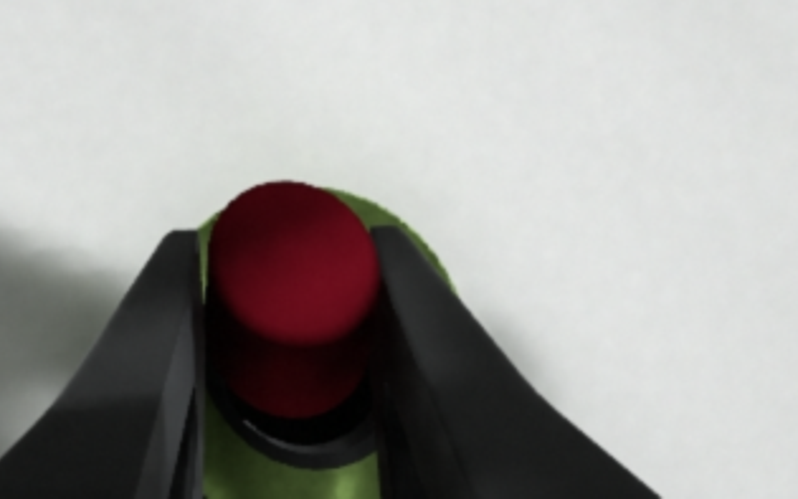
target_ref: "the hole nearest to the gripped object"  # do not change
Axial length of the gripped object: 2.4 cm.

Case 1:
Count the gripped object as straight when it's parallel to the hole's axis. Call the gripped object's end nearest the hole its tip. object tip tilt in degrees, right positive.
-2
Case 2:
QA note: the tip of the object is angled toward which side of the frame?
Left
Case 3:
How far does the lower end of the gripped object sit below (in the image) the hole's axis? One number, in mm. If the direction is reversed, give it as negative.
-1.9
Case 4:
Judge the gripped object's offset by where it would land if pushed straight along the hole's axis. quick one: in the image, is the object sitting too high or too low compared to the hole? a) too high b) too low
a
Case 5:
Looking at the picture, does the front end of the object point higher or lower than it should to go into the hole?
lower
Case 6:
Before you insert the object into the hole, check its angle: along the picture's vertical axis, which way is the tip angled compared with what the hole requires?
Down
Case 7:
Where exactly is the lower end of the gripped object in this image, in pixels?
x=286, y=330
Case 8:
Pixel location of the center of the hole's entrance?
x=307, y=351
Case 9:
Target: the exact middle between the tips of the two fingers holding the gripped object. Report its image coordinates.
x=284, y=273
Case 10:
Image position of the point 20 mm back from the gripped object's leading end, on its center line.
x=308, y=269
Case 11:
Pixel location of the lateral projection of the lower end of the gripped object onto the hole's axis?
x=311, y=349
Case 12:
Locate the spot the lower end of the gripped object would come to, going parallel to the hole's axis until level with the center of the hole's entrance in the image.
x=283, y=332
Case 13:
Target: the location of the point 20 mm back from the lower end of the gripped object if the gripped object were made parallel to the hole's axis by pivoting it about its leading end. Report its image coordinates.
x=300, y=321
